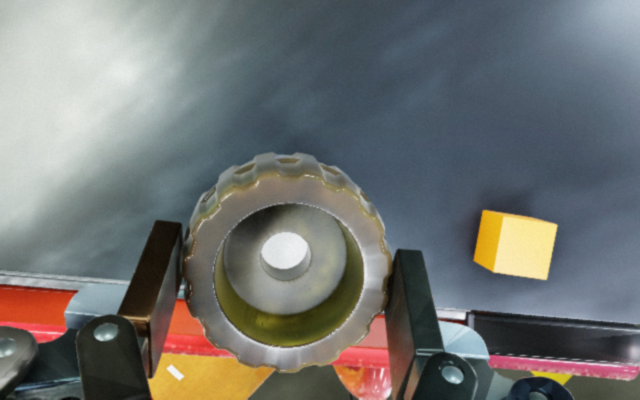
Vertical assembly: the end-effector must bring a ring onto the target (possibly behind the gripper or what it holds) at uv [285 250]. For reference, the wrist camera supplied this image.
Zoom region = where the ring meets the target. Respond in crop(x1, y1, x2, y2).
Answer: crop(150, 90, 460, 400)
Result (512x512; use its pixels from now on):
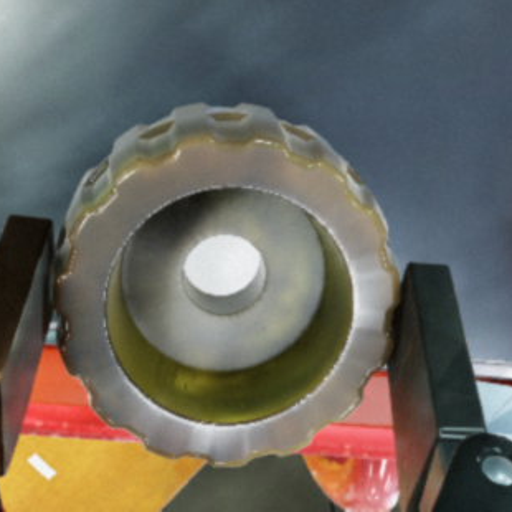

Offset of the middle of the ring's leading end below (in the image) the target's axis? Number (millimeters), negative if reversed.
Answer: -2

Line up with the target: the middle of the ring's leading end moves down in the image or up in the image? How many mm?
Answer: Down, 2 mm

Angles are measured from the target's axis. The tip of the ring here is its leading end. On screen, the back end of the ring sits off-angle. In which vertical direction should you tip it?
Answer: Up
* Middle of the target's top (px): (223, 265)
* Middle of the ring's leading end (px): (220, 256)
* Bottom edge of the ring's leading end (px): (221, 403)
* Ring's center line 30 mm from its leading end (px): (230, 305)
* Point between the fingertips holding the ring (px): (235, 265)
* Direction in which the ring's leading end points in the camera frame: [-0.11, -0.19, 0.97]
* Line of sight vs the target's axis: 12°

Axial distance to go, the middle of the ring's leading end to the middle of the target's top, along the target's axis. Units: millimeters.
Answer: Unclear when looking along the axis: about 0 to 9 mm. A look from the side would help.
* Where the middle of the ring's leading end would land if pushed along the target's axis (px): (220, 253)
